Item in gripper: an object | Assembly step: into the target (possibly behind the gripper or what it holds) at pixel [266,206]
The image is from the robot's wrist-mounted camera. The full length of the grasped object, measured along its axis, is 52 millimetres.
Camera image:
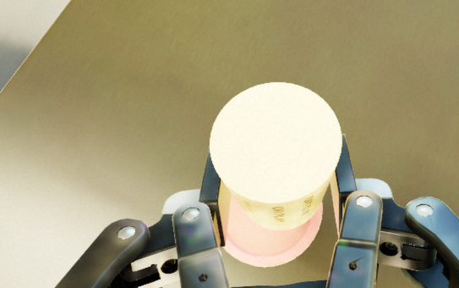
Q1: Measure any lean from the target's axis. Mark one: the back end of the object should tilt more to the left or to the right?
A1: left
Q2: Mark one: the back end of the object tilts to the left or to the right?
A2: right
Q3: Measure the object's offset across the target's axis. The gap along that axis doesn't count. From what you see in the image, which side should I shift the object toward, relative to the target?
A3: The left
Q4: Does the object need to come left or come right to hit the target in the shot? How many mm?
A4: Left, 9.9 mm
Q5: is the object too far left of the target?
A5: no
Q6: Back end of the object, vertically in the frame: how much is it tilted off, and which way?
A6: 7°, up
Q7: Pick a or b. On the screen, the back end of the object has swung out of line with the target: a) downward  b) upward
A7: b
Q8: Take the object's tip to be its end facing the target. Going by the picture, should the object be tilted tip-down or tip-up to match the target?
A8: tip-up
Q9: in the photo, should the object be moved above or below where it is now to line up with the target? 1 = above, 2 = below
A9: 2
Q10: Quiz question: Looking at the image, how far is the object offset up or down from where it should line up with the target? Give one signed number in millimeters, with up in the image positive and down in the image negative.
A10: +4.1 mm
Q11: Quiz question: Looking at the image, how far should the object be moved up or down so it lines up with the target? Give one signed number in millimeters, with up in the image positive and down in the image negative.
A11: -4.1 mm
